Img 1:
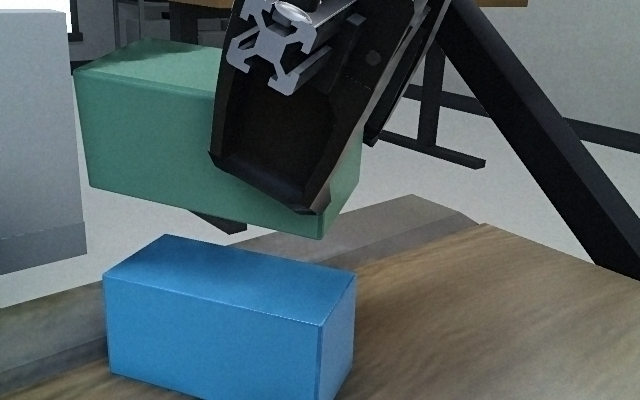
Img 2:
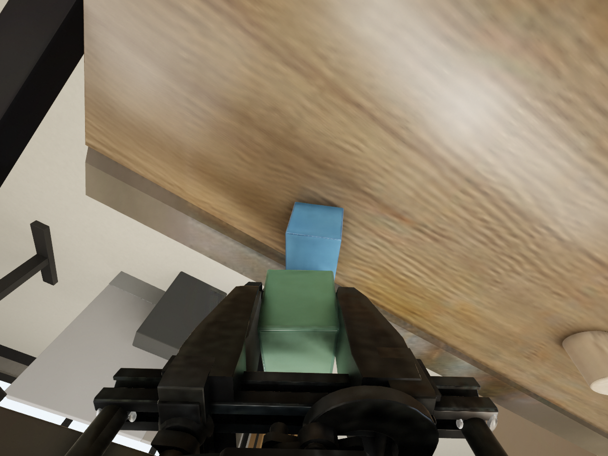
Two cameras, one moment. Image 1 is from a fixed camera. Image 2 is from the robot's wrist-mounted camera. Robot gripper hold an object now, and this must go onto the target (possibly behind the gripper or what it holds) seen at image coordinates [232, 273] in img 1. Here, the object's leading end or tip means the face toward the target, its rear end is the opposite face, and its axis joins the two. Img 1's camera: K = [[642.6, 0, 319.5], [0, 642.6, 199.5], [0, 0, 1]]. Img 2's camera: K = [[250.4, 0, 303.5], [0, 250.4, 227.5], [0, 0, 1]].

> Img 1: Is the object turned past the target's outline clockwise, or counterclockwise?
counterclockwise
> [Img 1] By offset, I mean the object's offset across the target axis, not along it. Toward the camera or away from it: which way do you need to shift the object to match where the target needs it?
Toward
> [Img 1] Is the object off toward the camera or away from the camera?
away from the camera
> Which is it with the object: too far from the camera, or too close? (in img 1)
Too far from the camera, 2.6 mm.
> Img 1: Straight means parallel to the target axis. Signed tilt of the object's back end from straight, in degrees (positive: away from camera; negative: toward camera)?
-9.9°
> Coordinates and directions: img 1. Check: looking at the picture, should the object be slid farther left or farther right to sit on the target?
Farther right
